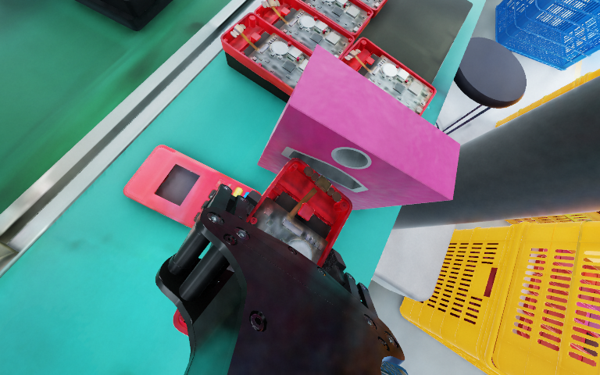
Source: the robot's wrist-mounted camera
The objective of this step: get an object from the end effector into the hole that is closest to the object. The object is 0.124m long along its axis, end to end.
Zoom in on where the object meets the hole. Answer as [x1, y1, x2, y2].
[240, 130, 390, 280]
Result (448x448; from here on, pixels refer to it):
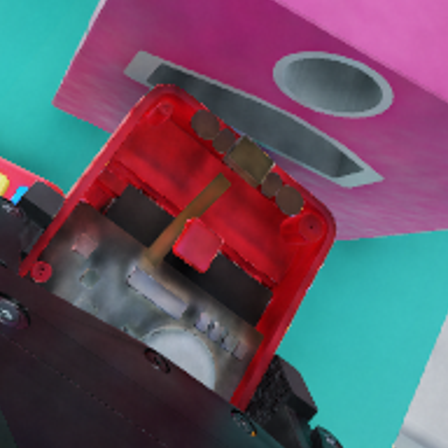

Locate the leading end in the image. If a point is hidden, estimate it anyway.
[249, 152]

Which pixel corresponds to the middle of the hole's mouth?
[261, 123]

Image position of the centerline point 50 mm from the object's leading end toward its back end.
[146, 316]

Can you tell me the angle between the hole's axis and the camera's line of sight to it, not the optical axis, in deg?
66.1 deg

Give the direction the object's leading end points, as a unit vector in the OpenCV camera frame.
[0.52, -0.77, 0.37]

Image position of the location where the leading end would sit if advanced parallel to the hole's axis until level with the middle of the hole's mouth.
[260, 123]

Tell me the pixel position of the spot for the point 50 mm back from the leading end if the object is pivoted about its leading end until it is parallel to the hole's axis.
[184, 338]

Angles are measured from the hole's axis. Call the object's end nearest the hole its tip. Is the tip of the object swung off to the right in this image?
Yes.

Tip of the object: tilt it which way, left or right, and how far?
11.4° to the left

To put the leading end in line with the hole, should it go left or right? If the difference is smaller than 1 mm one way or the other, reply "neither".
neither

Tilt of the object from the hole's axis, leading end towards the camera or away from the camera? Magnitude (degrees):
Away, 6.7 deg

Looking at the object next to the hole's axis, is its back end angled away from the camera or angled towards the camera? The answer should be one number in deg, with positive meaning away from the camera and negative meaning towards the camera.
-6.7
